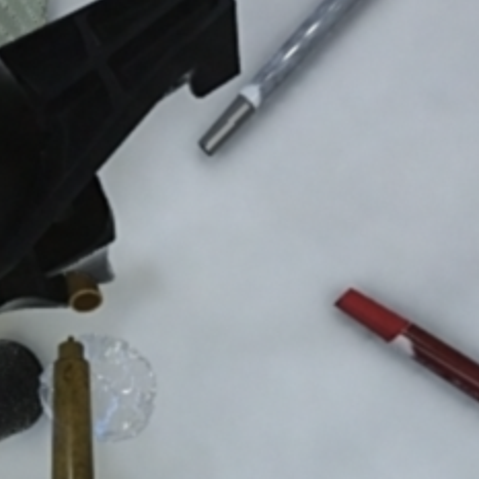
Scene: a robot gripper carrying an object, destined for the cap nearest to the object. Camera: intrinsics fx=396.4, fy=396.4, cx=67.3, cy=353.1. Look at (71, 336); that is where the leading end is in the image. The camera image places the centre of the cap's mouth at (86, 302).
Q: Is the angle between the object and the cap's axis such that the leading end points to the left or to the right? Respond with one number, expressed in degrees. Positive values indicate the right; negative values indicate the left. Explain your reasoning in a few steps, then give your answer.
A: Leading end at (71, 336)
50 mm back along its center line: (72, 460)
If it were straight, that would be at (92, 455)
The difference has a component of 21.1 px to the left
At about 2.98 px/mm, that's 21.1 / 2.98 = 7.1 mm
Its back end leans asin(7.1 / 50) = 8° that way, so its leading end points to the right
Final answer: 8

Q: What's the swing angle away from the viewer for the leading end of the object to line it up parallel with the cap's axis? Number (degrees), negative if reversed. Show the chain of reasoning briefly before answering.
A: Leading end at (71, 336)
50 mm back along its center line: (72, 460)
If it were straight, that would be at (92, 455)
The difference has a component of 3.2 px away from the viewer
At about 1.06 px/mm, that's 3.2 / 1.06 = 3.0 mm
Its back end leans asin(3.0 / 50) = 3° that way, so its leading end points toward the viewer
Final answer: 3
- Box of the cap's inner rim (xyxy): [73, 292, 99, 311]
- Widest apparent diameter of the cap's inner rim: 28 px
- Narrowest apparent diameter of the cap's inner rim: 18 px
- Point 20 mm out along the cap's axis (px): (94, 339)
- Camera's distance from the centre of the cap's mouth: 17.1 cm
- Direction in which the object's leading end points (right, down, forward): [-0.01, -0.86, 0.51]
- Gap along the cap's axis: 17.1 mm
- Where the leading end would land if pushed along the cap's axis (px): (65, 304)
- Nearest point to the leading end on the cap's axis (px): (93, 333)
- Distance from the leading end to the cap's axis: 9.1 mm
